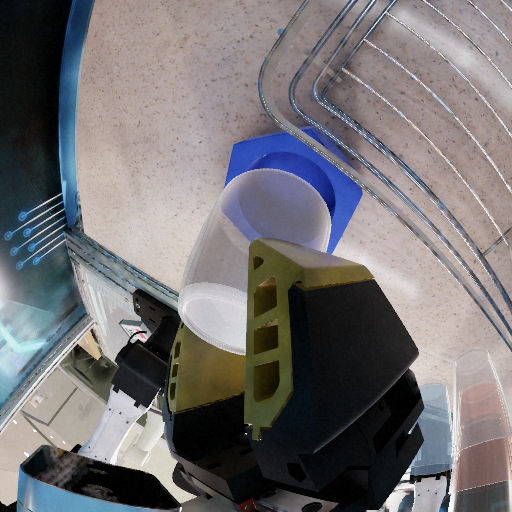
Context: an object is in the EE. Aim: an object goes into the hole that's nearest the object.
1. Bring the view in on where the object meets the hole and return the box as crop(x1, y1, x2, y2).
crop(120, 90, 420, 390)
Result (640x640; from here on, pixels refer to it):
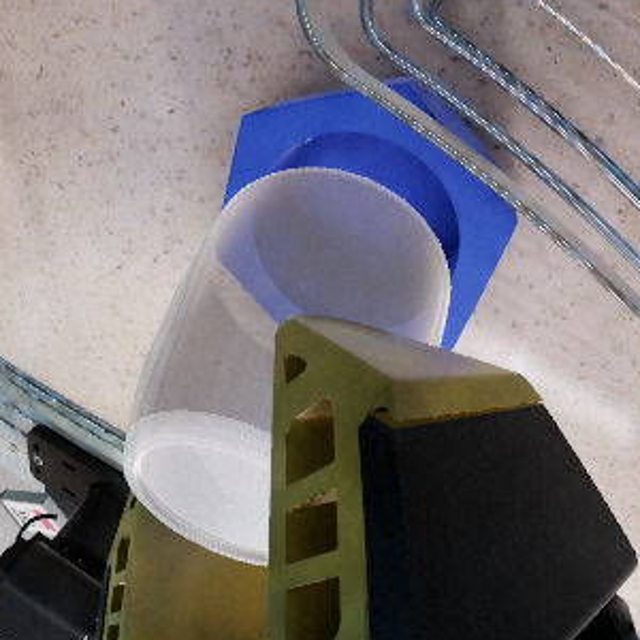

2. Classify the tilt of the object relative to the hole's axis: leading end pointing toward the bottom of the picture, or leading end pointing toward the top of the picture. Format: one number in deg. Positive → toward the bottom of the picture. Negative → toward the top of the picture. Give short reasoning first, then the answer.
Leading end at [325, 281]
50 mm back along its center line: [273, 403]
If it were straight, that would be at [261, 377]
The difference has a component of 25.0 px toward the bottom of the picture
At about 3.44 px/mm, that's 25.0 / 3.44 = 7.3 mm
Its rear end leans asin(7.3 / 50) = 8° that way, so its leading end points toward the top of the picture
Answer: -8

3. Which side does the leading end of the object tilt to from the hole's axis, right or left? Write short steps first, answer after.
Leading end at [325, 281]
50 mm back along its center line: [273, 403]
If it were straight, that would be at [261, 377]
The difference has a component of 10.5 px right
At about 4.19 px/mm, that's 10.5 / 4.19 = 2.5 mm
Its rear end leans asin(2.5 / 50) = 3° that way, so its leading end points left
Answer: left

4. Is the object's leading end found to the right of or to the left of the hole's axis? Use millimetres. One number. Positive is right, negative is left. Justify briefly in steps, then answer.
Leading end at [325, 281], hole at [351, 237]
Gap along the axis ≈ 35.6 mm
Pushed straight in, it lands at [354, 239]
Its miss has a component of 2.5 px right
Scale that way ≈ 2.77 px/mm
Offset = 2.5 / 2.77 = 0.9 mm
Answer: +0.9

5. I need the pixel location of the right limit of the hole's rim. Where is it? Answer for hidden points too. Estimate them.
[458, 255]

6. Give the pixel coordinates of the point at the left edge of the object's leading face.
[211, 267]

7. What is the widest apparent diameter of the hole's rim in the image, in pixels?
213

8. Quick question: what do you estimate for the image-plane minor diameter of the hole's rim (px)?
191

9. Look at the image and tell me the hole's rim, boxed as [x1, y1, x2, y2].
[252, 131, 459, 330]

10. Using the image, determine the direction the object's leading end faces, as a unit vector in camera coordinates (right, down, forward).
[0.29, -0.66, 0.70]

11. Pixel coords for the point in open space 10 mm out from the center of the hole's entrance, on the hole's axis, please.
[344, 248]

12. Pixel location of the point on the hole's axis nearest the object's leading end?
[322, 279]
